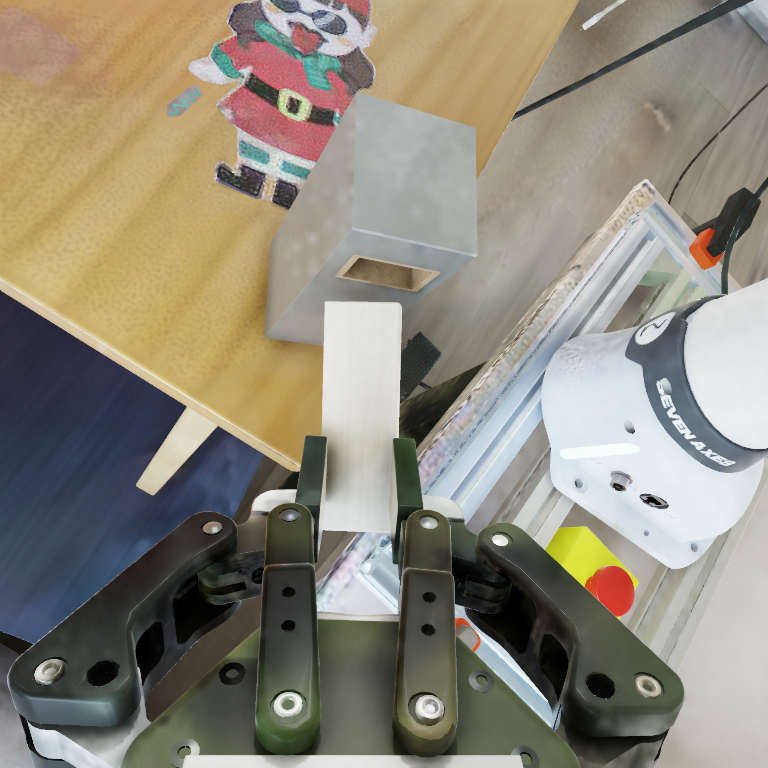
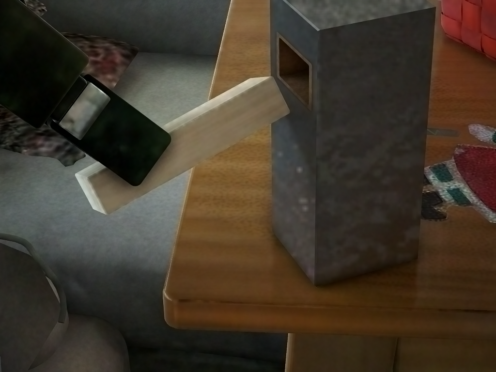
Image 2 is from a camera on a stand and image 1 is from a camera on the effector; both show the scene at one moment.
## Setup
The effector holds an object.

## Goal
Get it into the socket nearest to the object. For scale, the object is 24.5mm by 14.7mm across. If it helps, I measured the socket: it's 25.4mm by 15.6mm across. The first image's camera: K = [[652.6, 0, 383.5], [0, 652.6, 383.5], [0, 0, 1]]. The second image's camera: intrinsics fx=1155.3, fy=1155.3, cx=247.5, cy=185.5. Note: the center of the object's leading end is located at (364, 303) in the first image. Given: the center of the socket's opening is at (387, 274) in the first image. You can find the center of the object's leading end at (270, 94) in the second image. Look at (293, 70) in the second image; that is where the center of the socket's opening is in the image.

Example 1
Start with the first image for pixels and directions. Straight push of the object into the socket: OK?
Not yet. Tilt the object's rear end 16.1° toward the camera, pivoting on its leading end. Roll it 27.0° clockwise, as seen from its rear end. Shift the object 7 mm right and 8 mm toward the camera. Then push it straight in.
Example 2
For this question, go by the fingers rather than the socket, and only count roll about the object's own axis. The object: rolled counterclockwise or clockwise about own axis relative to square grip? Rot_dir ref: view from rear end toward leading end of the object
Counterclockwise
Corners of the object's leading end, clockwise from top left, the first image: (324, 300), (400, 302), (402, 306), (331, 305)
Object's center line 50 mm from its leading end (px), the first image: (360, 453)
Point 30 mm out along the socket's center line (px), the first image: (385, 362)
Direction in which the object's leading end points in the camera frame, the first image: [0.03, -1.00, -0.03]
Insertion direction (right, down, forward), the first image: [0.02, -0.97, 0.25]
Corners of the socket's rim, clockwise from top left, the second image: (279, 37), (309, 65), (308, 105), (279, 75)
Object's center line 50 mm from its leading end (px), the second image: (151, 160)
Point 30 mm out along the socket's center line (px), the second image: (215, 87)
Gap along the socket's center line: 7 mm
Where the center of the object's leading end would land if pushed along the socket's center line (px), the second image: (289, 90)
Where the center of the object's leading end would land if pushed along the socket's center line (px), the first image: (365, 283)
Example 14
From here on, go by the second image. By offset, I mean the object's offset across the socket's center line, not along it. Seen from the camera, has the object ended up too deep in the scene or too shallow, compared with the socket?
Too deep
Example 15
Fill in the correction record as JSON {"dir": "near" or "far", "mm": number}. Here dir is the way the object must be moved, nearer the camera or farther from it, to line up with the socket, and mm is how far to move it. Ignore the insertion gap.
{"dir": "near", "mm": 8}
